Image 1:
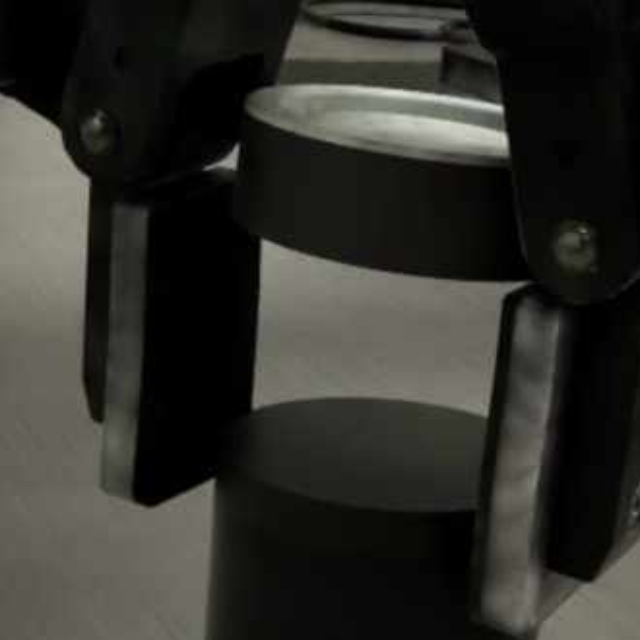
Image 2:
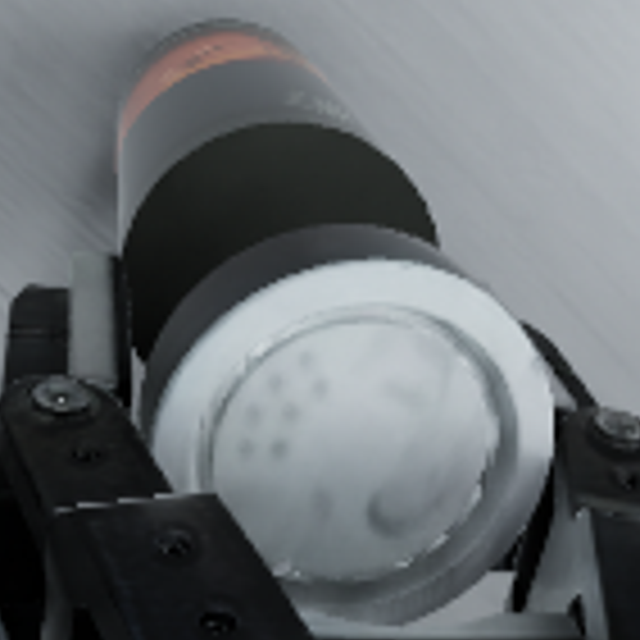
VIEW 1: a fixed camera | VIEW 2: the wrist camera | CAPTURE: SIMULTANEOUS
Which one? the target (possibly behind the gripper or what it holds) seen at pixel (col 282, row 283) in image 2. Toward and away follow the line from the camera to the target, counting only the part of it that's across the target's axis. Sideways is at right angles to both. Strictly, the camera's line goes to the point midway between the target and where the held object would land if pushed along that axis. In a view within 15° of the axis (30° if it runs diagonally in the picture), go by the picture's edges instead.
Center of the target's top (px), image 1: (387, 449)
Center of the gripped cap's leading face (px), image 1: (410, 233)
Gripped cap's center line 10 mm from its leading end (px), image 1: (423, 145)
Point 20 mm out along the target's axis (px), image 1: (401, 285)
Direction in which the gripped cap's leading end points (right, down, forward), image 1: [-0.12, 0.95, 0.28]
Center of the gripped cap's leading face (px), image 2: (330, 410)
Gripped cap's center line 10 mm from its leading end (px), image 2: (350, 453)
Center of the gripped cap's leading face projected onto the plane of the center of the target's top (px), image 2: (298, 313)
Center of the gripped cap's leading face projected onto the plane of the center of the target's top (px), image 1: (391, 462)

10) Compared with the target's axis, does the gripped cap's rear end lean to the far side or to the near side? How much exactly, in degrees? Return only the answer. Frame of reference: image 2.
0°

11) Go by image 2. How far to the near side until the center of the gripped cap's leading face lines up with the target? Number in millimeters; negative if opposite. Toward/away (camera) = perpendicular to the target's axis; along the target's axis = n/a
4.5

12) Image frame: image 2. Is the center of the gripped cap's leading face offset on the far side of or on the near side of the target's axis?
Far side

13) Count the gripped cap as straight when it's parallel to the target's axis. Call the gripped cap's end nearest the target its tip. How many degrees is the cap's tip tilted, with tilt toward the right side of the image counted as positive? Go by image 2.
-3°

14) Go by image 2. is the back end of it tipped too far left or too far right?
right

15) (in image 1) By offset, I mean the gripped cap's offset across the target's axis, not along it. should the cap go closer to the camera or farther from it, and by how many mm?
farther from the camera, 4.5 mm

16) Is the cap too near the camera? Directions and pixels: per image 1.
Yes

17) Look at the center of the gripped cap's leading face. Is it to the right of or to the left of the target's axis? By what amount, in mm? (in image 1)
0.5 mm right

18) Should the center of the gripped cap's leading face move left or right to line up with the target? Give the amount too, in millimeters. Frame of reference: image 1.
0.5 mm left

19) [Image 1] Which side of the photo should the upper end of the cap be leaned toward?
The left.
